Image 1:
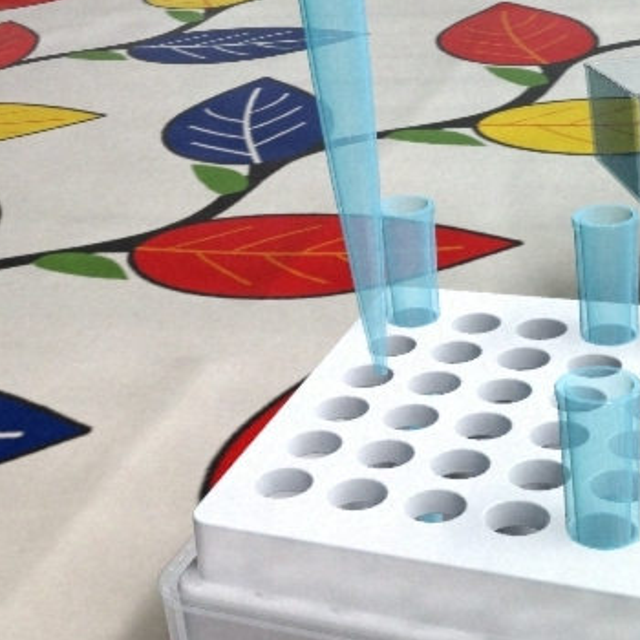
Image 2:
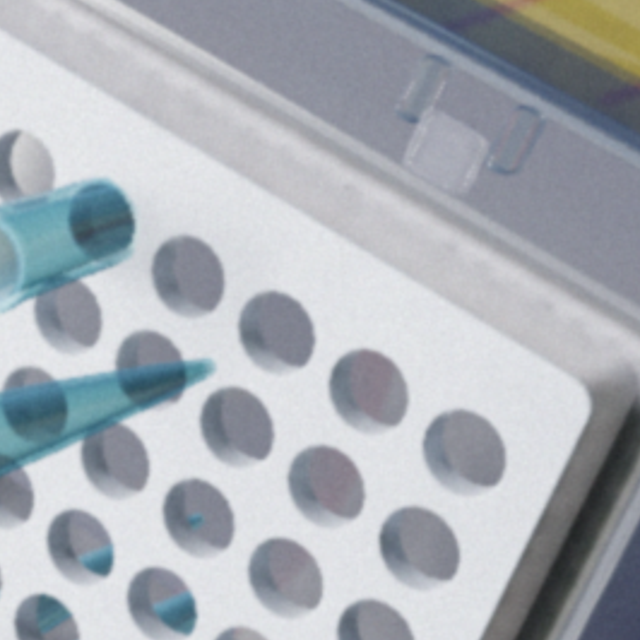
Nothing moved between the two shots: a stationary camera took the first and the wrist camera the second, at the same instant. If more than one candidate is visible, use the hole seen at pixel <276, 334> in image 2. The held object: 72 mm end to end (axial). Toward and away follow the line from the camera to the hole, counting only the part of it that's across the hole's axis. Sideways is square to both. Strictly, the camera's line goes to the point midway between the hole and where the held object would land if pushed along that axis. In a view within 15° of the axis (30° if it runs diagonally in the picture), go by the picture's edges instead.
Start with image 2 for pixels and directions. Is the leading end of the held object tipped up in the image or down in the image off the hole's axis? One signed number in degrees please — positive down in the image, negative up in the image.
3

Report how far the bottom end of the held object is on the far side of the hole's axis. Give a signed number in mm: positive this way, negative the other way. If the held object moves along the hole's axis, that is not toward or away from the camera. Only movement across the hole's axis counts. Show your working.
Image 2: leading end at [208, 366], hole at [276, 334]
Image 1: leading end at [381, 372], hole at [434, 504]
Let g be the gap along the axis, d the offset away from image 2's camera, and s the offset downward in image 2
s ≈ 0.4 mm
In image 2 it looks 6.3 mm out along the axis: 0.55 g + 0.84 d = 6.3
In image 1 it looks 15.9 mm out along the axis: 0.85 g + 0.27 d + 0.46 s = 15.9
Solving: g = 20.3 mm, d = -5.8 mm
Answer: -5.8

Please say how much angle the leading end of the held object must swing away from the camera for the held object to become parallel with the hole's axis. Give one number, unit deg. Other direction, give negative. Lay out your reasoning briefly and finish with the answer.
Leading end at [208, 366]
20 mm back along its center line: [83, 406]
If it were straight, that would be at [74, 422]
The difference has a component of 14.0 px toward the camera
At about 10.11 px/mm, that's 14.0 / 10.11 = 1.4 mm
Its tail end leans asin(1.4 / 20) = 4° that way, so its leading end points away from the camera
Answer: -4
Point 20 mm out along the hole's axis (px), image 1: [423, 362]
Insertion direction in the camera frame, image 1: [0.12, 0.92, 0.36]
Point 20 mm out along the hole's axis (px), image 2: [158, 382]
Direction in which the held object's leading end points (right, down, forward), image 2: [0.56, -0.12, 0.82]
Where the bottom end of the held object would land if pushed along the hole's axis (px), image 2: [326, 318]
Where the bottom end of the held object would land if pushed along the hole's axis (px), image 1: [393, 517]

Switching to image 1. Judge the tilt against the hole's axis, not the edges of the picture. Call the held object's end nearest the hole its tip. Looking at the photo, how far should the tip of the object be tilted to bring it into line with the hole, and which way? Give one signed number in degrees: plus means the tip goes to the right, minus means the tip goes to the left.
-2°

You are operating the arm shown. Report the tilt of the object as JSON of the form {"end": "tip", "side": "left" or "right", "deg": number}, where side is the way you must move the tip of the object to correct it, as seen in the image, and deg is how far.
{"end": "tip", "side": "left", "deg": 2}

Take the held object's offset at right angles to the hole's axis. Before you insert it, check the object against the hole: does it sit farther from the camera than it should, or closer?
Closer

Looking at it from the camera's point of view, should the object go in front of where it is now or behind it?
behind
